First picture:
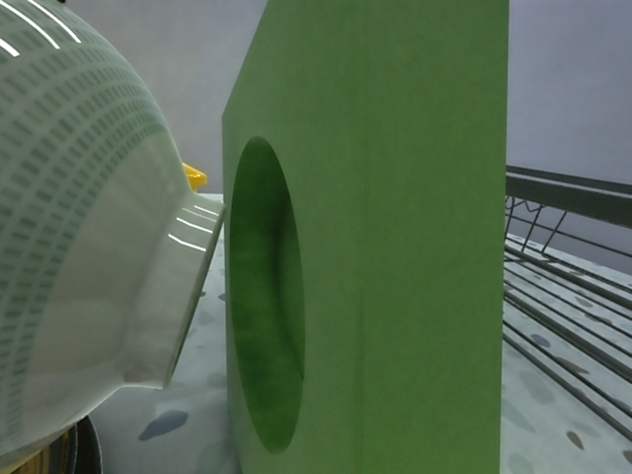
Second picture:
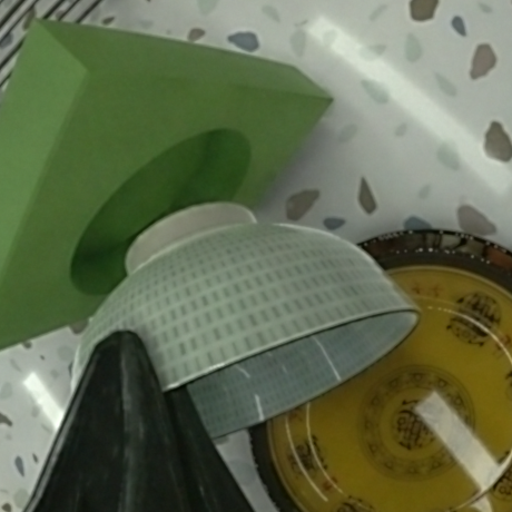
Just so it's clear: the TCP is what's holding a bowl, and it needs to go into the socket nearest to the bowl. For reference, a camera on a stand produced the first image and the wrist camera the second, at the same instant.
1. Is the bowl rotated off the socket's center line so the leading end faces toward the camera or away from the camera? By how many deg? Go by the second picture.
away, 10°
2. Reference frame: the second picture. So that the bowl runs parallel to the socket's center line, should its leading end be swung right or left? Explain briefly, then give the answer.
Leading end at [191, 244]
50 mm back along its center line: [244, 376]
If it were straight, that would be at [287, 353]
The difference has a component of 46.6 px left
At about 3.16 px/mm, that's 46.6 / 3.16 = 14.7 mm
Its rear end leans asin(14.7 / 50) = 17° that way, so its leading end points right
Answer: left
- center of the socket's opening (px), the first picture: [251, 285]
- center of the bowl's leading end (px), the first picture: [200, 290]
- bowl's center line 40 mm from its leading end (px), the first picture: [22, 247]
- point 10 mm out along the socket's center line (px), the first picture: [214, 288]
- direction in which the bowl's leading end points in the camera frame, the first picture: [0.92, 0.29, 0.27]
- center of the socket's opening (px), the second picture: [166, 218]
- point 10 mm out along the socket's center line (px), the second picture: [183, 238]
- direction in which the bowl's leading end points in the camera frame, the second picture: [-0.31, -0.82, 0.48]
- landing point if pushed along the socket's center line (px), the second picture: [167, 217]
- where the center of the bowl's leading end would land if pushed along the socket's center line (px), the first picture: [251, 285]
